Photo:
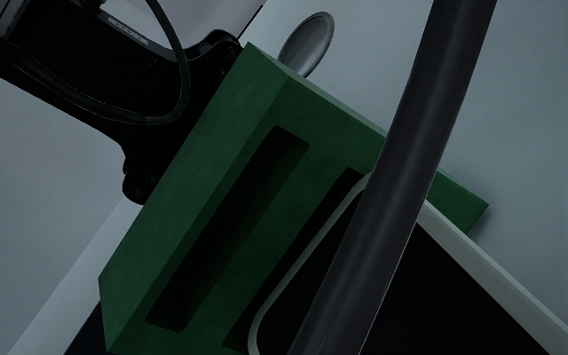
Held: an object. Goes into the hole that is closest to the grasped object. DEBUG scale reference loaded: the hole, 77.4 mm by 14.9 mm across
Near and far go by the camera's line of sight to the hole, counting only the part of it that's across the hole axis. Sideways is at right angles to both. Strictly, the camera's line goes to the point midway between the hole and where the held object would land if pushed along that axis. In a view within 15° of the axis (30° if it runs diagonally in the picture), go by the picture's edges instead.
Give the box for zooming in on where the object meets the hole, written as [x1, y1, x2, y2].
[160, 45, 470, 355]
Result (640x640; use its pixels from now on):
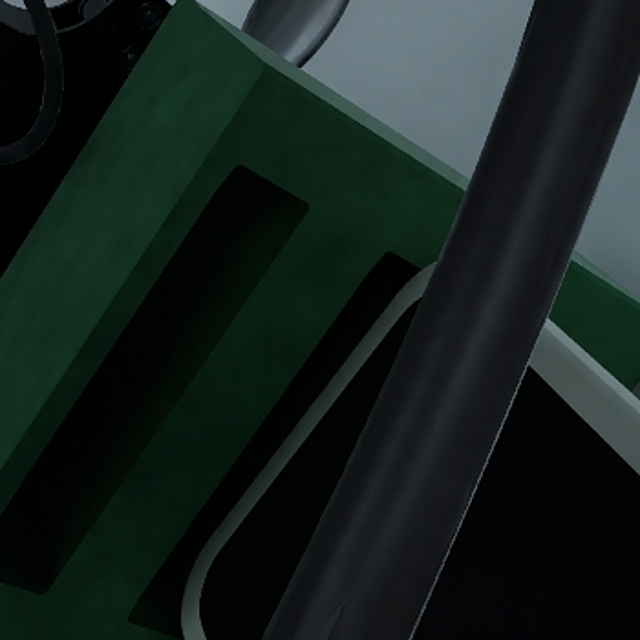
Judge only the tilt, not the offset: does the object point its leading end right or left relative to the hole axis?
right
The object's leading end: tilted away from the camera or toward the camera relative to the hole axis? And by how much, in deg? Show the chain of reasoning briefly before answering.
If it were straight, the object would be seen about 41° from end-on
It's seen about 36° from end-on
Its rear end leans 41 - 36 = 5° toward the camera, so its leading end points away from the camera
Final answer: away, 5 deg
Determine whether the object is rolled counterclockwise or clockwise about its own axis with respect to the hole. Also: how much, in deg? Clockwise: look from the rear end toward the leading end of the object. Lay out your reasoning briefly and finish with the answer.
Across its leading end, its midline runs from x=217, y=576 to x=444, y=283
Matched to the hole, that would run from x=223, y=579 to x=439, y=279
So it's rolled about 2° clockwise
Final answer: clockwise, 2 deg
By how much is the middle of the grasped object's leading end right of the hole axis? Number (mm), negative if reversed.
+8.3
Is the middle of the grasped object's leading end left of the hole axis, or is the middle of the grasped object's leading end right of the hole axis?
right
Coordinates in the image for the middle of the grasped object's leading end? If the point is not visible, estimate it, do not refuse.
x=328, y=434
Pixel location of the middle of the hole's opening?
x=283, y=456
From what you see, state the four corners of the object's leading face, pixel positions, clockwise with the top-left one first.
x=416, y=264, x=472, y=301, x=246, y=590, x=187, y=563
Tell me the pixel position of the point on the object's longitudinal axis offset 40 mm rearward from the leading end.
x=420, y=582
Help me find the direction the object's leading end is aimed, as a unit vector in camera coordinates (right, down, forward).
[-0.27, -0.39, 0.88]
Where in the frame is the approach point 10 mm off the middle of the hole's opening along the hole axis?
x=305, y=491
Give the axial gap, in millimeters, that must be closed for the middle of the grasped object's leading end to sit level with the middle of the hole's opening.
1.0 mm
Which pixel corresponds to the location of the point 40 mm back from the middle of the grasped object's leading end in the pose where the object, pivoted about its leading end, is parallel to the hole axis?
x=437, y=590
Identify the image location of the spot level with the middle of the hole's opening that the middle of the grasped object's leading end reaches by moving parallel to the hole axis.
x=325, y=430
